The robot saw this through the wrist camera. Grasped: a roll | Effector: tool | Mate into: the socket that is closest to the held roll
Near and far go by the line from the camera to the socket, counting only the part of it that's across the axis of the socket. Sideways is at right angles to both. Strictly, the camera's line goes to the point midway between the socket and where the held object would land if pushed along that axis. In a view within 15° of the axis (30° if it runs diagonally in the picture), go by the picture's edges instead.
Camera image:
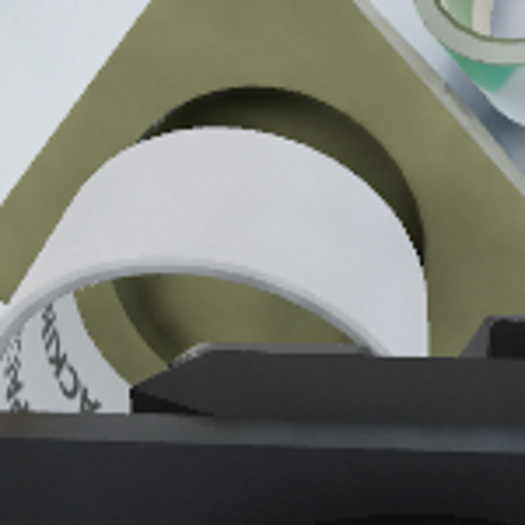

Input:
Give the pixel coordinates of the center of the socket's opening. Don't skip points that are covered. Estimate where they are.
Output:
(265, 262)
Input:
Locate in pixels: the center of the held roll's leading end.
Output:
(243, 310)
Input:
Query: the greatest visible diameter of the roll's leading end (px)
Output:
378 px
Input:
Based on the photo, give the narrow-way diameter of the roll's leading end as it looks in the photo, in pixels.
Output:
306 px
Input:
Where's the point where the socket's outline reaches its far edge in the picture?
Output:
(202, 388)
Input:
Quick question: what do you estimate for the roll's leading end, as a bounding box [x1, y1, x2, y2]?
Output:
[56, 127, 425, 441]
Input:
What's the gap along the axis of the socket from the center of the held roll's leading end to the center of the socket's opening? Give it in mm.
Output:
Unclear at this size: about 24 to 46 mm. A closer look would help.
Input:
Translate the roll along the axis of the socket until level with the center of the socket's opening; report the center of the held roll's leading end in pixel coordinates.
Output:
(265, 265)
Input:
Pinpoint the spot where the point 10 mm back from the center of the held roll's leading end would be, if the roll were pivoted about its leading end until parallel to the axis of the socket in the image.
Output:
(235, 326)
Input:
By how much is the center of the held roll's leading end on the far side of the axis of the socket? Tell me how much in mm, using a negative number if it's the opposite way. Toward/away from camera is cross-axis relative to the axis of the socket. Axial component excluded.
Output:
0.7
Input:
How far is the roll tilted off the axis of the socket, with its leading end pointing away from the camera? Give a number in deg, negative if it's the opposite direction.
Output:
-12
